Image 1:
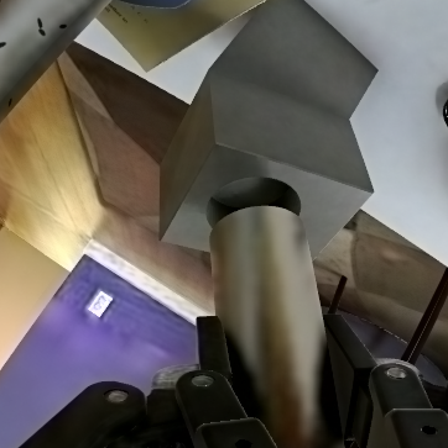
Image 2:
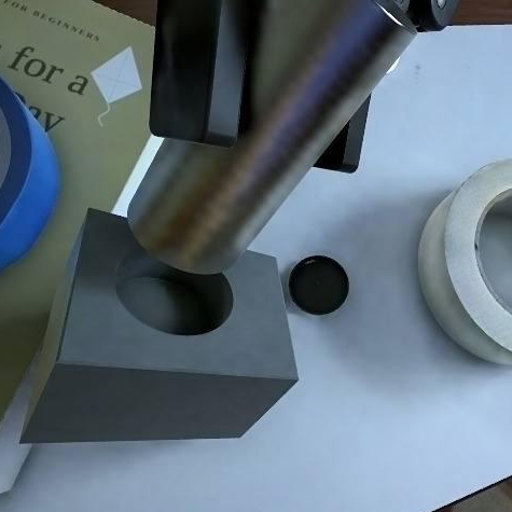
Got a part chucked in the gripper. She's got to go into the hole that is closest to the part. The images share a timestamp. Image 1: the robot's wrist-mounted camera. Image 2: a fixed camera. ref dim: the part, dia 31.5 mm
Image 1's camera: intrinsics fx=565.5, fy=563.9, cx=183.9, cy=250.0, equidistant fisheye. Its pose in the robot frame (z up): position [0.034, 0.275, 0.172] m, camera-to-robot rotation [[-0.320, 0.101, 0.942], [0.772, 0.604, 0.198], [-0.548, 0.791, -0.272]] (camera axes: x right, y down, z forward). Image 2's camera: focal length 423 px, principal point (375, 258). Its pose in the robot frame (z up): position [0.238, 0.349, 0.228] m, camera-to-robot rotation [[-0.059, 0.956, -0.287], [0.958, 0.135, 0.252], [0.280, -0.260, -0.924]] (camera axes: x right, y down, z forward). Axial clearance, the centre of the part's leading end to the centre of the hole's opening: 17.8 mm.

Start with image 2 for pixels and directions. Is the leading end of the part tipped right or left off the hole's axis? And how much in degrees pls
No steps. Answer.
3 degrees left
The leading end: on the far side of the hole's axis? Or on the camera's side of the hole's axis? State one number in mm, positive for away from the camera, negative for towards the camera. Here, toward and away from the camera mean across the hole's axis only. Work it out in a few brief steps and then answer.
Image 2: leading end at (188, 229), hole at (178, 287)
Image 1: leading end at (257, 236), hole at (253, 211)
Let g be the gap along the axis, d the offset away from image 2's camera, and s the offset to the right in image 2
s ≈ -5.6 mm
In image 2 it looks 15.4 mm out along the axis: 0.69 g + 0.73 d + 0.02 s = 15.4
In image 1 it looks 8.5 mm out along the axis: 0.75 g - 0.41 d + 0.53 s = 8.5
Solving: g = 17.7 mm, d = 4.5 mm
Answer: +4.5
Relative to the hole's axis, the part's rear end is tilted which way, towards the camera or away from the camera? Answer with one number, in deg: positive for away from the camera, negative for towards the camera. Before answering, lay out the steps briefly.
If it were straight, the part would be seen about 50° from end-on
It's seen about 49° from end-on
Its rear end leans 50 - 49 = 1° towards the camera, so its leading end points away from the camera
Answer: -1
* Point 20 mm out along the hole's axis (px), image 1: (259, 255)
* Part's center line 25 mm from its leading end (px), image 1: (266, 303)
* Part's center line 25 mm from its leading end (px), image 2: (230, 166)
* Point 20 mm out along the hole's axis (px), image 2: (205, 242)
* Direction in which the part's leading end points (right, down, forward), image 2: [-0.64, 0.60, 0.48]
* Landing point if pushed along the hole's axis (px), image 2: (166, 268)
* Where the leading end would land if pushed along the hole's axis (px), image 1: (252, 197)
